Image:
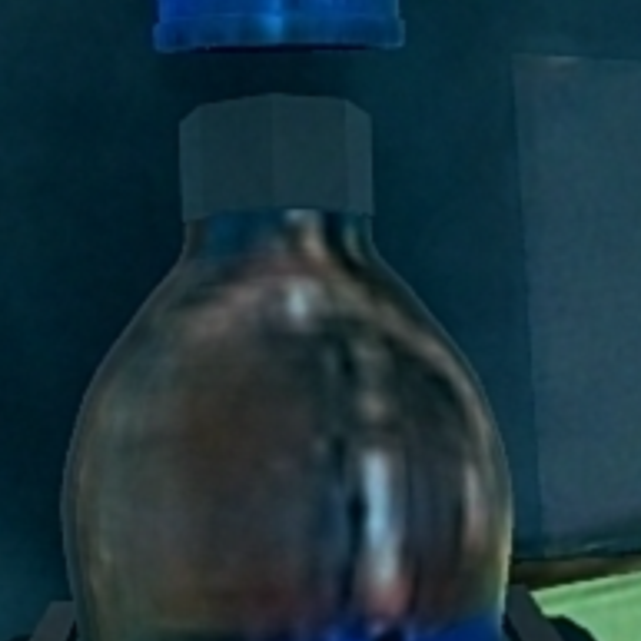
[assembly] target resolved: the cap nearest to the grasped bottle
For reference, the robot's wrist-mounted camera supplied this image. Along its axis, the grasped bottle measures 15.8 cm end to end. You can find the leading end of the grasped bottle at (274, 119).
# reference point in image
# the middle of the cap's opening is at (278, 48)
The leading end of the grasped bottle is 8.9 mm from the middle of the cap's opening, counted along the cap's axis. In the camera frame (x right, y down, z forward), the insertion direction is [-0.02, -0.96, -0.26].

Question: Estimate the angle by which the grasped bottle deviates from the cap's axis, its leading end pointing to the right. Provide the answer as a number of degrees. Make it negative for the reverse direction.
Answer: -0.9

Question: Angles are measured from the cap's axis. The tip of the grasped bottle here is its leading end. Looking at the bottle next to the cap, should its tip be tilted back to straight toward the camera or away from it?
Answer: Its tip should be tilted back toward the camera.

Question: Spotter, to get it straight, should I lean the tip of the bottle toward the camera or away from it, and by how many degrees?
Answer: Toward the camera, 15.5°
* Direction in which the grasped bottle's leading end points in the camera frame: [-0.03, -1.00, 0.00]
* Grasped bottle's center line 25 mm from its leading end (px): (280, 303)

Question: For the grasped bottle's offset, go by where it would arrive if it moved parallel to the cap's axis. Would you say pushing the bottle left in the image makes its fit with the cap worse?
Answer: Yes

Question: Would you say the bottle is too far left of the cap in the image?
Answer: Yes
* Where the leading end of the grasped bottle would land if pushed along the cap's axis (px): (273, 50)
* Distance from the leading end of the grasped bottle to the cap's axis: 6.9 mm
